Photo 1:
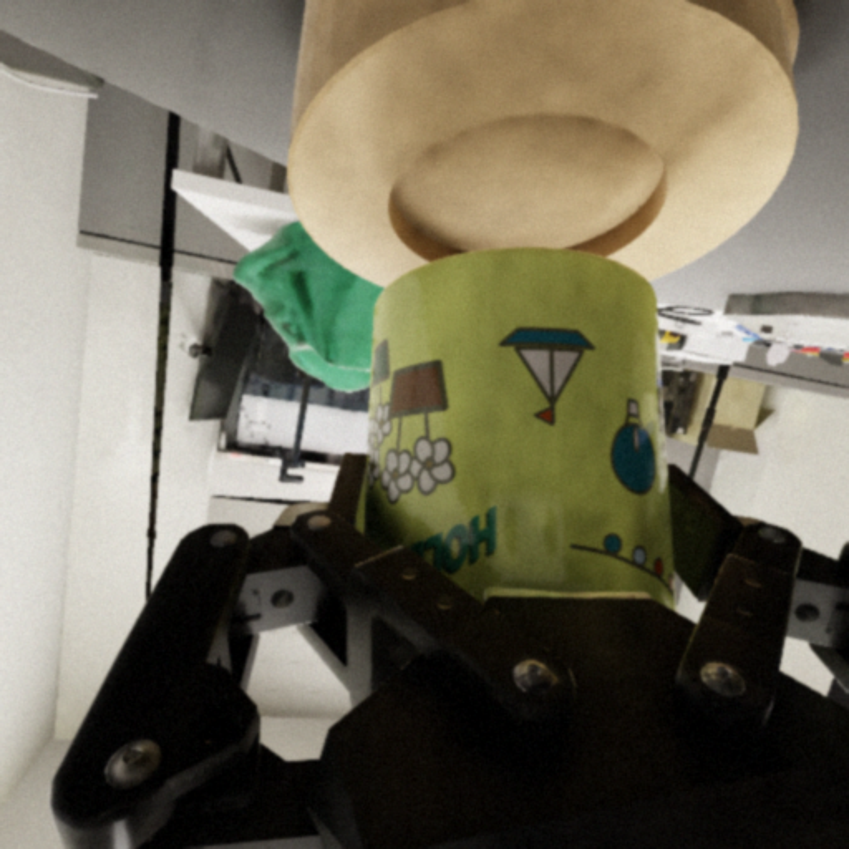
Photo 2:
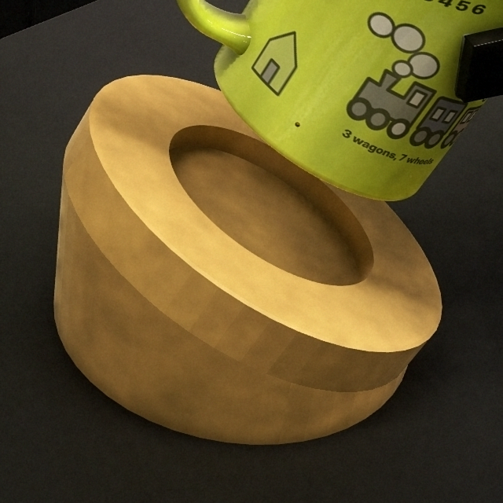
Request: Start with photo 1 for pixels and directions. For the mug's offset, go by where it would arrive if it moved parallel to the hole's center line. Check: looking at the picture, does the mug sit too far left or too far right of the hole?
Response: Too far left
